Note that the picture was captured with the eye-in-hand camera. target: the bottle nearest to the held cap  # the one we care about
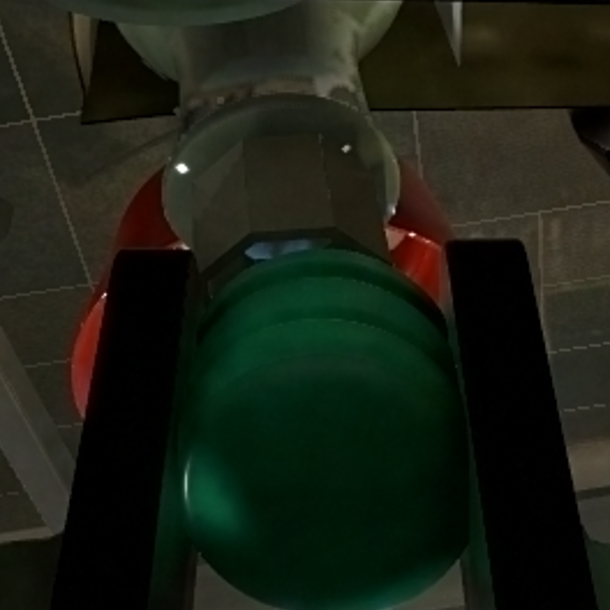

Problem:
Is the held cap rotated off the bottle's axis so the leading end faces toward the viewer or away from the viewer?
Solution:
Away
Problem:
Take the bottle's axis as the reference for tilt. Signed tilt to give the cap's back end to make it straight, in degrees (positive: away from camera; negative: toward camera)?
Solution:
+20°
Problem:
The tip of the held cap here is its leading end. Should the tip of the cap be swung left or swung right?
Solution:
It should be swung left.
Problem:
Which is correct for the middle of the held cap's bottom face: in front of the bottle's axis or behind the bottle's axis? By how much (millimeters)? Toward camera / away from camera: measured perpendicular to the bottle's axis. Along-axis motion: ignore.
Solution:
4.1 mm behind
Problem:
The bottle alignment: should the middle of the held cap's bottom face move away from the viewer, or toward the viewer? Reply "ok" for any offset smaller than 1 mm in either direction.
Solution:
Toward
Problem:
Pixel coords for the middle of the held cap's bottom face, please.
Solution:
(324, 369)
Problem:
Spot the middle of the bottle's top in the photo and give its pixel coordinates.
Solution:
(294, 300)
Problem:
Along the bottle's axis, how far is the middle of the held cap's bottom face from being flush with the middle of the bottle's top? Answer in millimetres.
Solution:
5.2 mm
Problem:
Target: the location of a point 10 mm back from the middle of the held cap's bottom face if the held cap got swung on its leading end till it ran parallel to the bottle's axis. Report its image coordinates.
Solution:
(337, 467)
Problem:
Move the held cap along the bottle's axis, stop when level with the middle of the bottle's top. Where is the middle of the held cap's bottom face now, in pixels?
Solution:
(318, 325)
